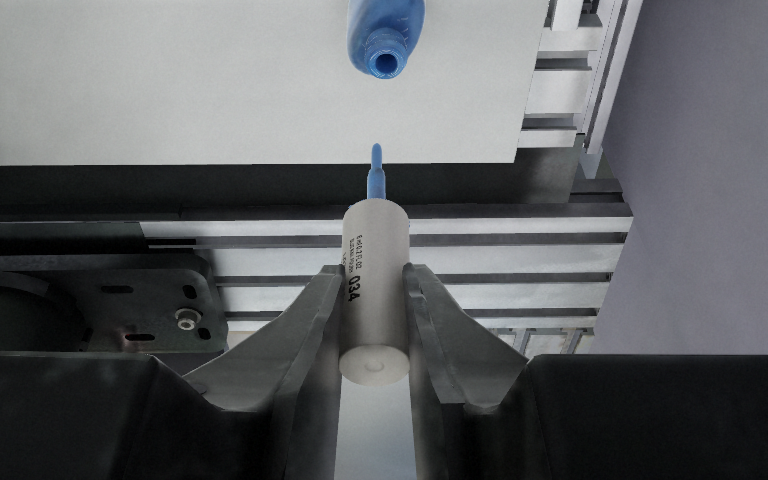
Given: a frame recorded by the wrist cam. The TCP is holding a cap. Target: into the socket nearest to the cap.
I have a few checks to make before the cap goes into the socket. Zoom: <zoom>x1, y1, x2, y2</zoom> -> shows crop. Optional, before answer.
<zoom>270, 20, 510, 260</zoom>
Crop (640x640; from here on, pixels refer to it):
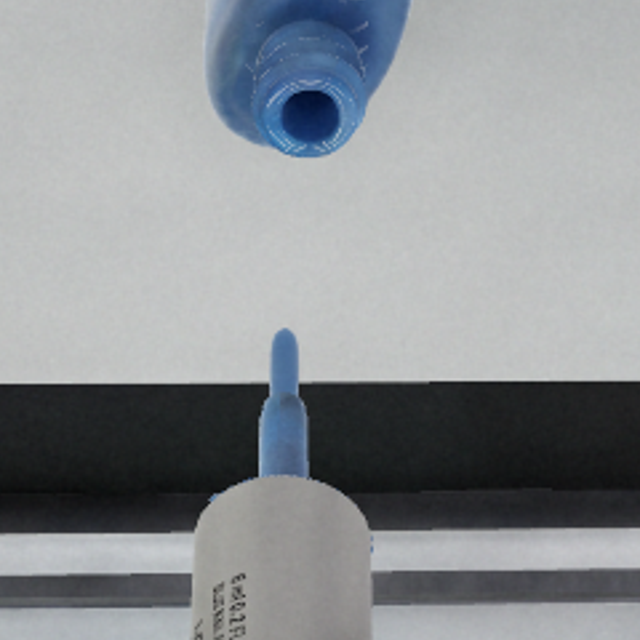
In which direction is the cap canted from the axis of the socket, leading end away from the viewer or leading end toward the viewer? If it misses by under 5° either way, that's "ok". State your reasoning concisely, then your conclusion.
If it were straight, the cap would be seen about 37° from end-on
It's seen about 35° from end-on
Its tail end leans 37 - 35 = 2° toward the viewer, so its leading end points away from the viewer
So: ok
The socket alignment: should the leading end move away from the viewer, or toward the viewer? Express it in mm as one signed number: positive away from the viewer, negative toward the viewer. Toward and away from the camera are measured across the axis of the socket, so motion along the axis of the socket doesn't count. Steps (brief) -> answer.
Leading end at [284, 332], socket at [310, 117]
Gap along the axis ≈ 18.5 mm
Pushed straight in, it lands at [284, 235]
Its miss has a component of 118.2 px away from the viewer
Scale that way ≈ 7.72 px/mm
Offset = 118.2 / 7.72 = 15.3 mm
So: -15.3
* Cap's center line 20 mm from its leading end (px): [283, 448]
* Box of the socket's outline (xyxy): [282, 91, 338, 142]
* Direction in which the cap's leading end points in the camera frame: [0.00, -0.68, 0.73]
